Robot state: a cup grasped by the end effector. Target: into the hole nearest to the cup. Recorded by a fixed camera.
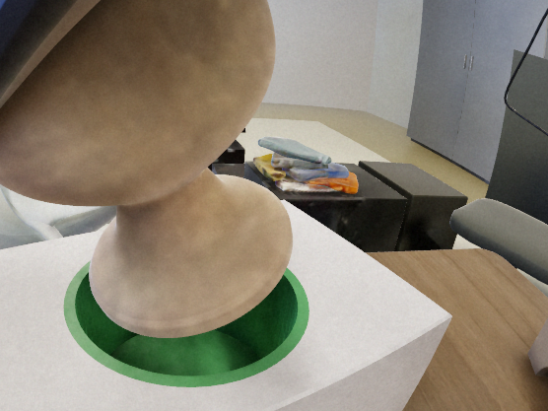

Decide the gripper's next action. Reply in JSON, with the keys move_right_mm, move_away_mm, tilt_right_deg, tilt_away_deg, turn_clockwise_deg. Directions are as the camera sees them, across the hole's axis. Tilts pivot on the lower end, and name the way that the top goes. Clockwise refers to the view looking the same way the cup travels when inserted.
{"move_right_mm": -0.4, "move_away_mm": 0.1, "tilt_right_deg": 18, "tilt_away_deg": 13, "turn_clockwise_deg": 0}
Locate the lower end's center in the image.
(189, 251)
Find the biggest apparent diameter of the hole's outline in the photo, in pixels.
223 px
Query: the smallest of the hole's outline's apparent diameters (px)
137 px
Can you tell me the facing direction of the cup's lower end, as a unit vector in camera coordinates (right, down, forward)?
[0.30, 0.71, 0.64]
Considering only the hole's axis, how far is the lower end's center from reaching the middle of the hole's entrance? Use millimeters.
9.9 mm
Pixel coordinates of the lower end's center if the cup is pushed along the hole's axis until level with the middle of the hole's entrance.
(188, 292)
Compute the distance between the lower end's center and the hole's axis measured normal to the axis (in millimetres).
0.4 mm
